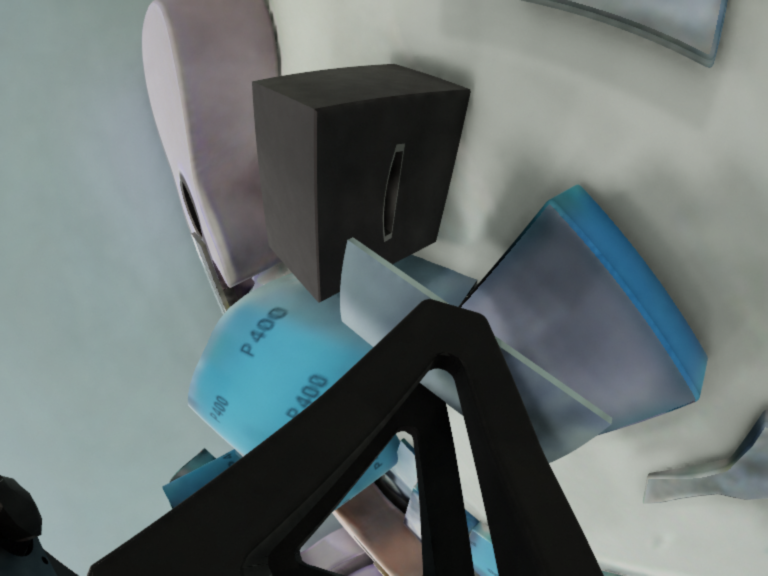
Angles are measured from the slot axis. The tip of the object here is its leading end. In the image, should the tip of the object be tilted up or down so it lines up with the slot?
up

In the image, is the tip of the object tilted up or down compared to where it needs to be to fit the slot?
down

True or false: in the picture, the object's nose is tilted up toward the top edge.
False

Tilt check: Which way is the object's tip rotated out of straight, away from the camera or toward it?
The tip is rotated 9° toward the camera.

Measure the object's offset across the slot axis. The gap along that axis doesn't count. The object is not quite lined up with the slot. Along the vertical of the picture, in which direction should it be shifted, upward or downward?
Upward

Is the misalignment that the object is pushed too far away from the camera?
No

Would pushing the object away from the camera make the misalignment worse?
No

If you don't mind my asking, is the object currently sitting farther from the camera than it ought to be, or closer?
closer
